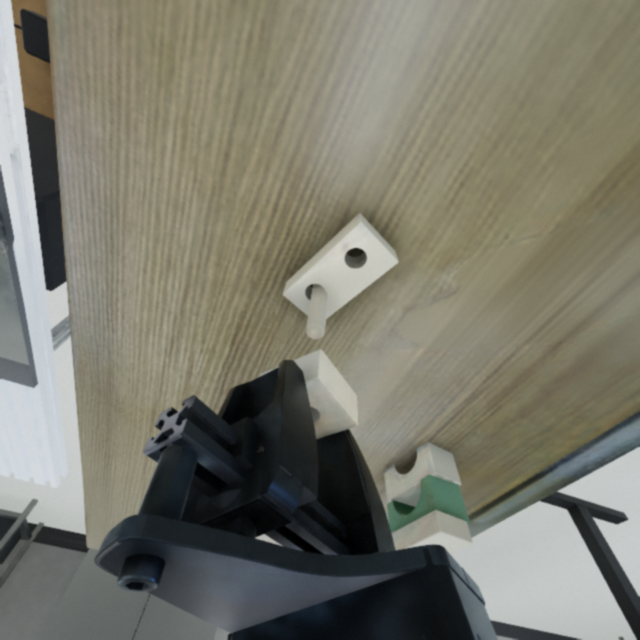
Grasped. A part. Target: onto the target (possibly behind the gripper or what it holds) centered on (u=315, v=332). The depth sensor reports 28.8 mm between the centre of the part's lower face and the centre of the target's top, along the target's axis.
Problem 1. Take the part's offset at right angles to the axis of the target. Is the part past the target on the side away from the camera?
Yes

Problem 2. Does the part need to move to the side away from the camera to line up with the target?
No

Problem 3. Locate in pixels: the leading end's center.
(309, 384)

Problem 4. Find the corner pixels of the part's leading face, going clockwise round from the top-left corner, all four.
(259, 373), (320, 347), (358, 395), (300, 416)

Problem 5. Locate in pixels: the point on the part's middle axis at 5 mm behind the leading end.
(308, 394)

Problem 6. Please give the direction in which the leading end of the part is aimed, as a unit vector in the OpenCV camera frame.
[0.06, -0.58, 0.81]

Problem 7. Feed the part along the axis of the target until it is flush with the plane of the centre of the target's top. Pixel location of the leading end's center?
(314, 340)

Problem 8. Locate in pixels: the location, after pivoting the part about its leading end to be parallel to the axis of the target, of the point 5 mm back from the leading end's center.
(308, 394)

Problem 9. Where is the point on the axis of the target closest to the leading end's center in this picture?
(310, 376)

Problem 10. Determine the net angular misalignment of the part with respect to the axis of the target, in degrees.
0
